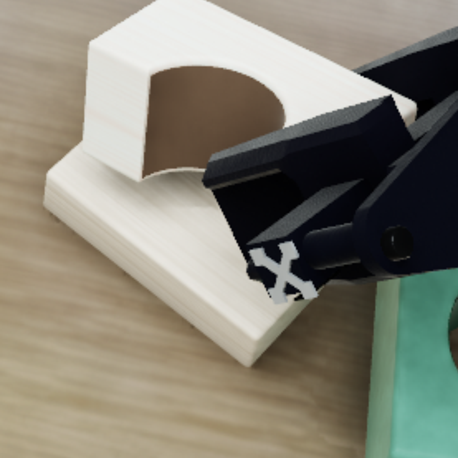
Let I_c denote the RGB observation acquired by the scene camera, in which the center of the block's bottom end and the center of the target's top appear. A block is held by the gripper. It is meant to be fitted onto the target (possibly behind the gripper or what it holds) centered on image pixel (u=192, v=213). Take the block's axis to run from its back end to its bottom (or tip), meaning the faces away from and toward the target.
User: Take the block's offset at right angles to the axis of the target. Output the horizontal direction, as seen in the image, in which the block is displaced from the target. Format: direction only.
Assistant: right
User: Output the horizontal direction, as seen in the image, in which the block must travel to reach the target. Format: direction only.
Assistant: left
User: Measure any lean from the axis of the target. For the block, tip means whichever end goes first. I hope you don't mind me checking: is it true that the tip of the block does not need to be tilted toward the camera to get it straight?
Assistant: Yes
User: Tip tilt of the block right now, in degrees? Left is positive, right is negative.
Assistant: -6°
